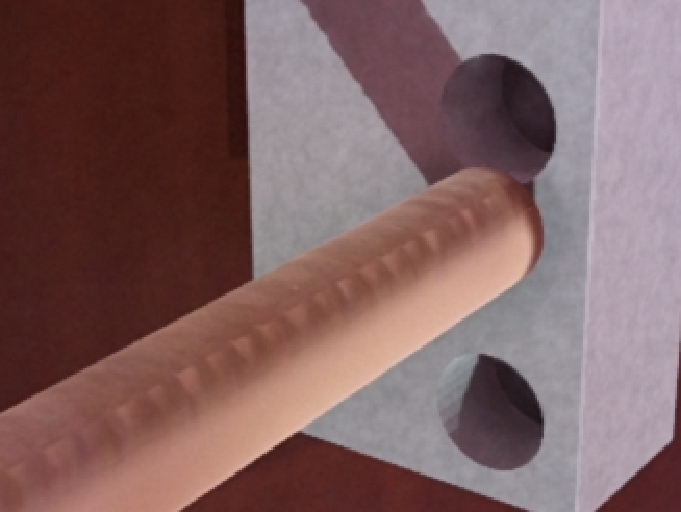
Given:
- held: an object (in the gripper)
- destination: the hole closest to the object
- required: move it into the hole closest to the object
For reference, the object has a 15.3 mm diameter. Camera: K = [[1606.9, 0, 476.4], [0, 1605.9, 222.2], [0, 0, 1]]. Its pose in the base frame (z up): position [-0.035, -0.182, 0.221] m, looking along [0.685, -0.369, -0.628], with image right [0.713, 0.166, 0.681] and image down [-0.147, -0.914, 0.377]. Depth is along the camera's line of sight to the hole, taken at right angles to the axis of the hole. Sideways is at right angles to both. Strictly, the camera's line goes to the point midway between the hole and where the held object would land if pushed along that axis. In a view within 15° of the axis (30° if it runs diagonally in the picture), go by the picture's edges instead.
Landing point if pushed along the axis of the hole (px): x=508, y=214
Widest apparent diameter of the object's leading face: 124 px
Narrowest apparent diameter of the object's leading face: 101 px
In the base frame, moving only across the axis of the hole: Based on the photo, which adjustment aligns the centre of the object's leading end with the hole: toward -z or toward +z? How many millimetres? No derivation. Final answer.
-z, 3.3 mm
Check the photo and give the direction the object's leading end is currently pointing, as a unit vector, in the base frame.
[0.96, 0.05, -0.28]
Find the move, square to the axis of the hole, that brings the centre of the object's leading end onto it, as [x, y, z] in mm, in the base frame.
[-1.7, 11.6, -3.3]
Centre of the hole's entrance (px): x=497, y=120
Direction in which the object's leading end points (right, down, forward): [0.50, -0.30, 0.81]
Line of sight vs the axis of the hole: 35 degrees
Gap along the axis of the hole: 4.7 mm
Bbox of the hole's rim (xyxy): [440, 53, 556, 186]
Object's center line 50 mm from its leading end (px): x=236, y=377
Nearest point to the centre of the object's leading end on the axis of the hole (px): x=476, y=130
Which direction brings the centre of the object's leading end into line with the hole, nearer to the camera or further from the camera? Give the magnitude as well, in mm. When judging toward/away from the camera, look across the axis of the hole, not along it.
Nearer, 5.1 mm
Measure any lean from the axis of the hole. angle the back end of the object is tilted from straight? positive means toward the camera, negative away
+2°
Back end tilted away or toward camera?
toward
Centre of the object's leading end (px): x=489, y=225
